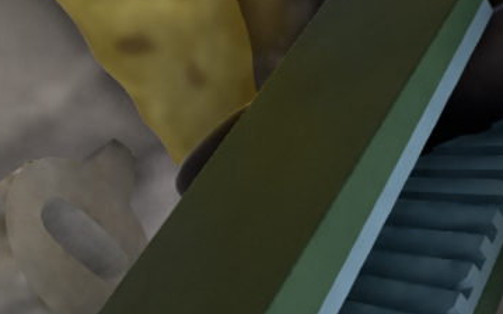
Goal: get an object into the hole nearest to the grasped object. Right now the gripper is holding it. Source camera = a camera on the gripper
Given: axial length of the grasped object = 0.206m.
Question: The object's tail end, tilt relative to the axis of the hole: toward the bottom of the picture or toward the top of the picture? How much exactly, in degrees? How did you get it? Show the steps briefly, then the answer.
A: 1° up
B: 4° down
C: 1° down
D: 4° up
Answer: Leading end at [186, 195]
50 mm back along its center line: [458, 72]
If it were straight, that would be at [450, 46]
The difference has a component of 25.7 px toward the bottom of the picture
At about 7.21 px/mm, that's 25.7 / 7.21 = 3.6 mm
Its tail end leans asin(3.6 / 50) = 4° that way, so its leading end points toward the top of the picture
Answer: B

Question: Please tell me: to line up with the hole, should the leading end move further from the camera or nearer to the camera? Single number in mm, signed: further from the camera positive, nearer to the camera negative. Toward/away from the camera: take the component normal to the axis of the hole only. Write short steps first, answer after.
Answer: Leading end at [186, 195], hole at [87, 241]
Gap along the axis ≈ 20.7 mm
Pushed straight in, it lands at [106, 241]
Its miss has a component of 15.8 px further from the camera
Scale that way ≈ 3.48 px/mm
Offset = 15.8 / 3.48 = 4.5 mm
Answer: -4.5

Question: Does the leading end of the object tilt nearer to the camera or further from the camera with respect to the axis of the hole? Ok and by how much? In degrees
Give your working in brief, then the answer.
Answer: If it were straight, the object would be seen about 59° from end-on
It's seen about 54° from end-on
Its tail end leans 59 - 54 = 5° nearer to the camera, so its leading end points further from the camera
Answer: 5° further

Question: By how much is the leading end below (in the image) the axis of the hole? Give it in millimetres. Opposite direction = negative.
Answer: 1.8
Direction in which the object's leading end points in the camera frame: [-0.79, 0.32, 0.52]
